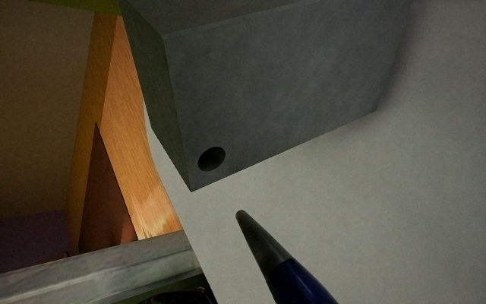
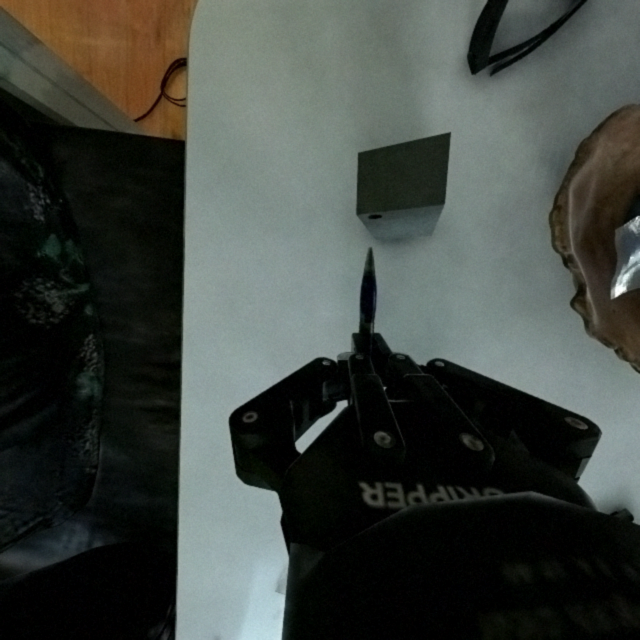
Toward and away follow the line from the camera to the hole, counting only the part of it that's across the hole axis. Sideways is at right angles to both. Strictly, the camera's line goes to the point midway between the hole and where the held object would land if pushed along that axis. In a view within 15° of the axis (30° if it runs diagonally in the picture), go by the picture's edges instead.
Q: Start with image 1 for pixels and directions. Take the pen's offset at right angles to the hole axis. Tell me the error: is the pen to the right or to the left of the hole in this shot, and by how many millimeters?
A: To the left, 2.6 millimeters
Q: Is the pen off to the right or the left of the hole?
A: It's off to the left.
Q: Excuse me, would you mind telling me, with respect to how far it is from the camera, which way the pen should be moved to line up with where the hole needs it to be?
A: Nearer the camera
